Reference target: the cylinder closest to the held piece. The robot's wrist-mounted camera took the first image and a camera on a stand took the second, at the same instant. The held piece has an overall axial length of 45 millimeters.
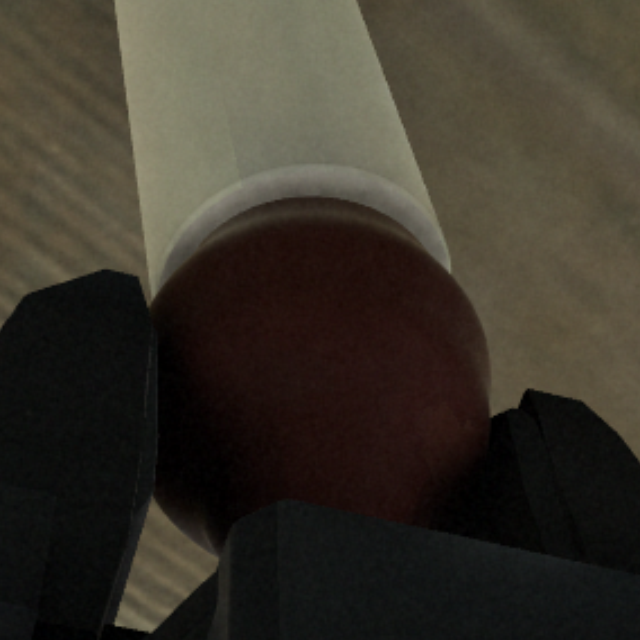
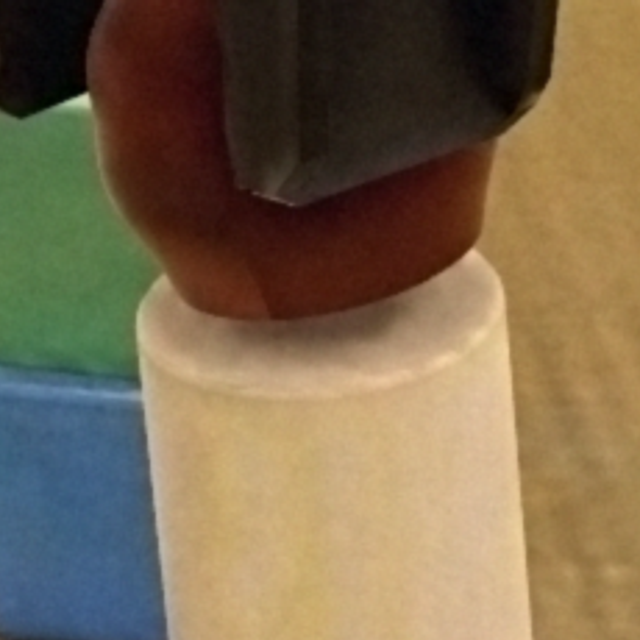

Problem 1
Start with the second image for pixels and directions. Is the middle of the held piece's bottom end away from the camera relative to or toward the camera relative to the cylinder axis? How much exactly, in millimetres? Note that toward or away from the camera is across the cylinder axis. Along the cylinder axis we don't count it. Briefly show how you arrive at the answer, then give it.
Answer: The second image: leading end at (328, 250), cylinder at (318, 298)
The first image: leading end at (310, 307), cylinder at (305, 300)
Let g be the gap along the axis, d the offset away from the second image's camera, and s the offset to the right in the second image
s ≈ 1.1 mm
In the second image it looks 3.8 mm out along the axis: 0.89 g + 0.46 d = 3.8
In the first image it looks 0.7 mm out along the axis: 0.59 g - 0.71 d - 0.37 s = 0.7
Solving: g = 3.6 mm, d = 1.4 mm
Answer: Away, 1.4 mm
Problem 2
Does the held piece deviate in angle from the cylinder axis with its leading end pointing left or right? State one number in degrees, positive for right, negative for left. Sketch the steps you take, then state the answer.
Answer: Leading end at (328, 250)
10 mm back along its center line: (302, 135)
If it were straight, that would be at (318, 137)
The difference has a component of 15.5 px left
At about 12.69 px/mm, that's 15.5 / 12.69 = 1.2 mm
Its tail end leans asin(1.2 / 10) = 7° that way, so its leading end points right
Answer: 7
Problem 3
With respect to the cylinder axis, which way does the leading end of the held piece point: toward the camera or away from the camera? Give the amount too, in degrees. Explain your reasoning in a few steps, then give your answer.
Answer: If it were straight, the held piece would be seen about 63° from end-on
It's seen about 67° from end-on
Its tail end leans 67 - 63 = 4° away from the camera, so its leading end points toward the camera
Answer: Toward, 4°
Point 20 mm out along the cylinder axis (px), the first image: (337, 430)
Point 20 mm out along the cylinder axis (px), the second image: (297, 72)
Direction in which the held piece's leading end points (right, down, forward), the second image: [0.21, 0.88, 0.43]
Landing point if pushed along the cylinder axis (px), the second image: (332, 289)
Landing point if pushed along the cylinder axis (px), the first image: (305, 285)
